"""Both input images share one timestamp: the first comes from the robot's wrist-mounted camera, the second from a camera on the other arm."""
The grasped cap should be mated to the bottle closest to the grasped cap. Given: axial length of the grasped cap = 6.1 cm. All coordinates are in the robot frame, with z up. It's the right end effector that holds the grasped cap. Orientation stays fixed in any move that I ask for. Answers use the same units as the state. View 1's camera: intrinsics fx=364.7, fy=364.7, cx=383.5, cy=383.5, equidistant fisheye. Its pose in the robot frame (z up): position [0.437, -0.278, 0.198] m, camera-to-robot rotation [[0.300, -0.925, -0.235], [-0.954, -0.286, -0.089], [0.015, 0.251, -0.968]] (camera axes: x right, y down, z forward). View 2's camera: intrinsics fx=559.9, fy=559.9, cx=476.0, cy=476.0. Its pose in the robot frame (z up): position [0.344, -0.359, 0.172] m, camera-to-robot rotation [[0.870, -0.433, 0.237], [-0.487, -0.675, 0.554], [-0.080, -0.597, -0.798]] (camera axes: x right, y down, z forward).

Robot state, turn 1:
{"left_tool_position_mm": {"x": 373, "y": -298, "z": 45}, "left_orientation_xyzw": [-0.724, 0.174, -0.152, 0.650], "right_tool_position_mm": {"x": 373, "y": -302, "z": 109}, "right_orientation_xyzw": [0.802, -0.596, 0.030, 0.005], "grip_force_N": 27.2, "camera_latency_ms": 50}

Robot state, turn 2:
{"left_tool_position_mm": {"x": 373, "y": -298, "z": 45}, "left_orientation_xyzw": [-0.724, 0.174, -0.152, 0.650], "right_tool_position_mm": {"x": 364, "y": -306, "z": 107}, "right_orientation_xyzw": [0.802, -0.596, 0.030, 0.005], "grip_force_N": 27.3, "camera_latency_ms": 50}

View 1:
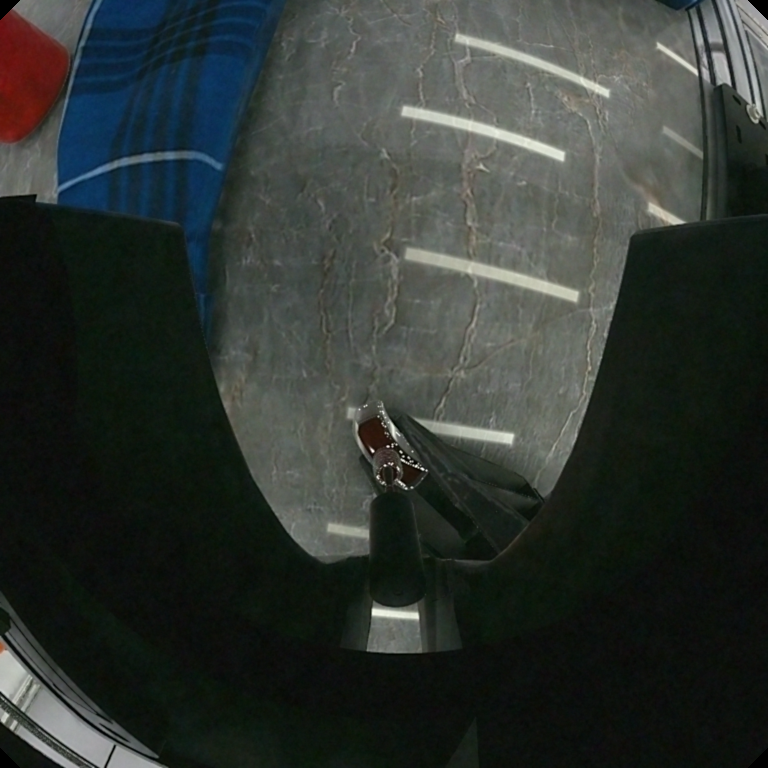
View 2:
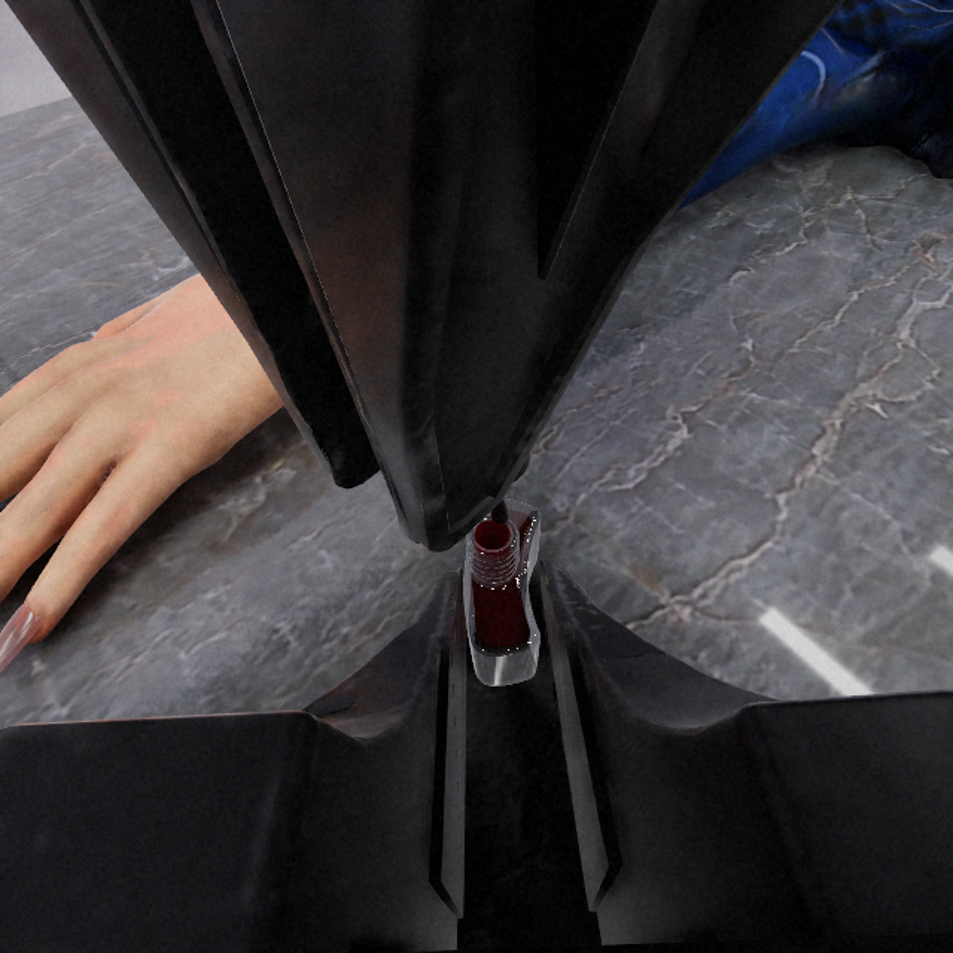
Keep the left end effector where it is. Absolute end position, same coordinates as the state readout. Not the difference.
{"x": 373, "y": -298, "z": 45}

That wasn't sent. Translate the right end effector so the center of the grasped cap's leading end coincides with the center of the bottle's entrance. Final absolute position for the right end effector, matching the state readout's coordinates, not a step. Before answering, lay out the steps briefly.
Now at {"x": 364, "y": -306, "z": 107}
Move by {"x": -3, "y": -1, "z": -2}
x: 364 - 3 = 361
y: -306 - 1 = -307
z: 107 - 2 = 105
So: {"x": 361, "y": -307, "z": 105}
